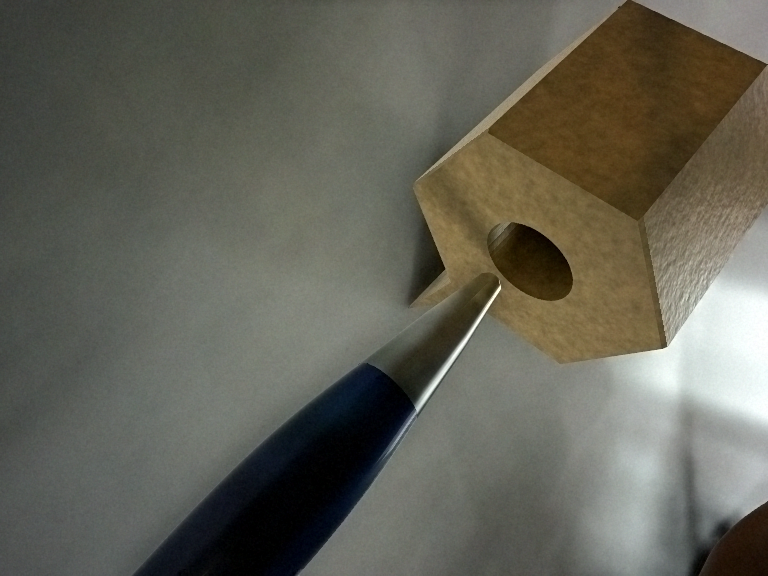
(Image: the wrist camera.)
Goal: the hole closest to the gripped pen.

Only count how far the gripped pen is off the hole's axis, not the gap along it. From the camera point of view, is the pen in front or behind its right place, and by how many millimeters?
Behind, 4.0 mm
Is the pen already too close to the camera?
No
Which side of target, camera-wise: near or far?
Far.
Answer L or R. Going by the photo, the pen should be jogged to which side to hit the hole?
R
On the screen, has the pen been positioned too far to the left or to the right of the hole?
It has been positioned too far to the left.
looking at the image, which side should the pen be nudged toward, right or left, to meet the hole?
right
